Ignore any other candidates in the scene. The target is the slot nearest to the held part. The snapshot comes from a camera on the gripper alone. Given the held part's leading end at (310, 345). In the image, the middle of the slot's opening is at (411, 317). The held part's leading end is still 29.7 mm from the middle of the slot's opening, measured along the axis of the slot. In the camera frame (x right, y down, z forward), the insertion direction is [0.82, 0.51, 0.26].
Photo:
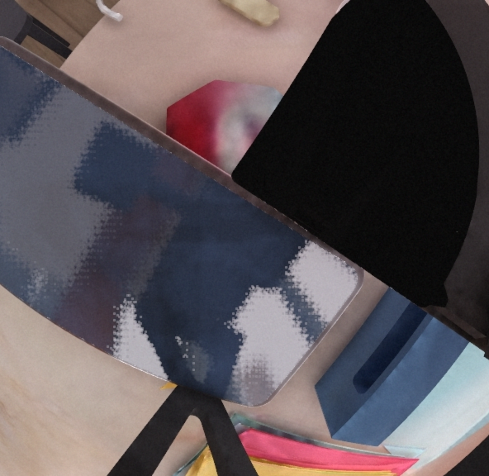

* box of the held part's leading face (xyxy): [265, 273, 366, 402]
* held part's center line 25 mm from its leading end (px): (256, 324)
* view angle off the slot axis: 48°
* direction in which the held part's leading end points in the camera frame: [0.77, 0.49, 0.41]
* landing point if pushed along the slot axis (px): (364, 368)
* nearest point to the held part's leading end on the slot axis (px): (359, 286)
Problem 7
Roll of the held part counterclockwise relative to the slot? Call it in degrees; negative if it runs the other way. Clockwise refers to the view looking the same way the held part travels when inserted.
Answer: -2
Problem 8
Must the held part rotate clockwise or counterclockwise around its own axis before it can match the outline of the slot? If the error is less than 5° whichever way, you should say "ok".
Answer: ok
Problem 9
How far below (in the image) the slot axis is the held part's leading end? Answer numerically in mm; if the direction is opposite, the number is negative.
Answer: 28.5
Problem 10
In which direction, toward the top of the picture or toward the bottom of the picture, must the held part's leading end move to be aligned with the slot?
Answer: up
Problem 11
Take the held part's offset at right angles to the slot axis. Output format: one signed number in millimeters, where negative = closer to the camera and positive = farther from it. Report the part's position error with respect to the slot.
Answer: 12.6
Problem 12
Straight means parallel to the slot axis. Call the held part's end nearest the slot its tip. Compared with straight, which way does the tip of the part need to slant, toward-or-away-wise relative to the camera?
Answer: Toward the camera
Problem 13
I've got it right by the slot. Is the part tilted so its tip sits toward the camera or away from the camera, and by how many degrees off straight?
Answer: Tip away from the camera, 9°
